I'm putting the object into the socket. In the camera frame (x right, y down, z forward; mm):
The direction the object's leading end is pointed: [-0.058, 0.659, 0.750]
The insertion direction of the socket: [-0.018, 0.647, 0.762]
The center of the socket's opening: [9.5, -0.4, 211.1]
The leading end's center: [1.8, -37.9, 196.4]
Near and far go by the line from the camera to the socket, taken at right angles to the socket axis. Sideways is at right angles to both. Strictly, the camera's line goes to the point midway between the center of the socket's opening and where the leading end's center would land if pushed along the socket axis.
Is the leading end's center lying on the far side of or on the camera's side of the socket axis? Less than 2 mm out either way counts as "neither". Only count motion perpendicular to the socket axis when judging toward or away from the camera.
Far side

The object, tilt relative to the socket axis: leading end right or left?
Left

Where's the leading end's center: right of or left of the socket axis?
Left

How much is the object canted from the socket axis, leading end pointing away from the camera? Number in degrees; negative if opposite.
-1
